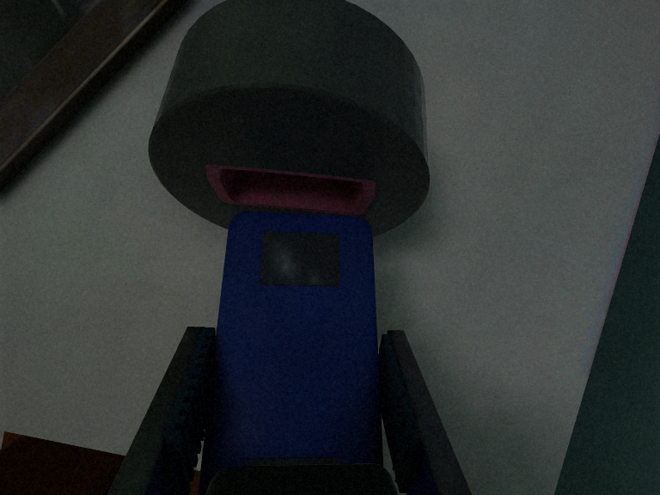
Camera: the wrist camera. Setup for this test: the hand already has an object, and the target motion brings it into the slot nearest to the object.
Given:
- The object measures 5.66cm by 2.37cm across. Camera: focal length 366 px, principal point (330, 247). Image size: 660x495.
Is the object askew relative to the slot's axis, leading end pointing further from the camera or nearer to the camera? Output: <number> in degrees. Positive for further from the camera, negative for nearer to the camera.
-1
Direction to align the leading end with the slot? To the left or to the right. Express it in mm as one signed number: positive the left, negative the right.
+5.3
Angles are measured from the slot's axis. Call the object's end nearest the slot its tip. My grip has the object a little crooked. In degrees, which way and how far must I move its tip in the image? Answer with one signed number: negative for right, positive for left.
-4°
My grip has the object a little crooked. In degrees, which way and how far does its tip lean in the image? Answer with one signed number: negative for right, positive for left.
4°
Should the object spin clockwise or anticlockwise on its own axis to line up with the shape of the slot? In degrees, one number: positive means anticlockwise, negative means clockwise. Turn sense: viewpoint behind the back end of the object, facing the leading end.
+1
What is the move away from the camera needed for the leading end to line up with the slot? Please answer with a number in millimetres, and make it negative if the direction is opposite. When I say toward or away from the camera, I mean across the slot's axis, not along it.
-4.5
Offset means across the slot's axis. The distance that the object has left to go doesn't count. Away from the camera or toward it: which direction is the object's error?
Away from the camera.
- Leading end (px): (301, 222)
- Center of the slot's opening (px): (292, 192)
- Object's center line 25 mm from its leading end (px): (299, 280)
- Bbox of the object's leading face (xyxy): [238, 207, 362, 234]
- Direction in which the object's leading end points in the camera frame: [0.00, -0.93, 0.37]
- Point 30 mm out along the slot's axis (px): (283, 260)
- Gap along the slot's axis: 10.8 mm
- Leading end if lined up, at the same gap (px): (289, 215)
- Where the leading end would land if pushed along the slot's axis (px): (304, 199)
